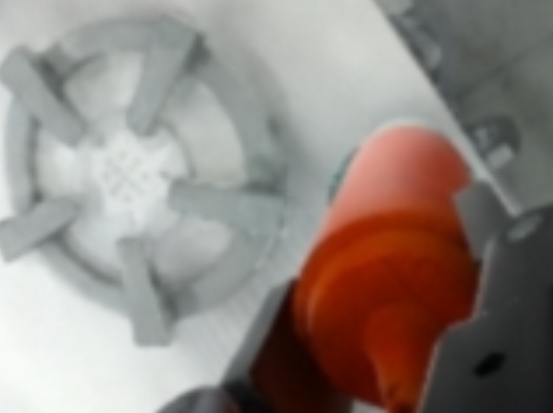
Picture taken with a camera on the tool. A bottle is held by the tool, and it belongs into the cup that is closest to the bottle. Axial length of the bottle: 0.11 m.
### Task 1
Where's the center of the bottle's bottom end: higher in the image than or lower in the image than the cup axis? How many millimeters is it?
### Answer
10.9 mm higher
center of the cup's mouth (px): [404, 209]
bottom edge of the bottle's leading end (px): [407, 244]
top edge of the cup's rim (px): [405, 135]
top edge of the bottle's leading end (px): [408, 125]
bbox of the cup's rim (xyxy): [331, 136, 479, 279]
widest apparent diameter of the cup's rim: 148 px
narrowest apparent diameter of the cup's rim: 142 px
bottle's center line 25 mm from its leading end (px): [407, 211]
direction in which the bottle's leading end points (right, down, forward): [0.04, -0.09, 1.00]
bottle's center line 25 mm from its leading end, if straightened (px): [406, 209]
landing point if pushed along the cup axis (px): [409, 174]
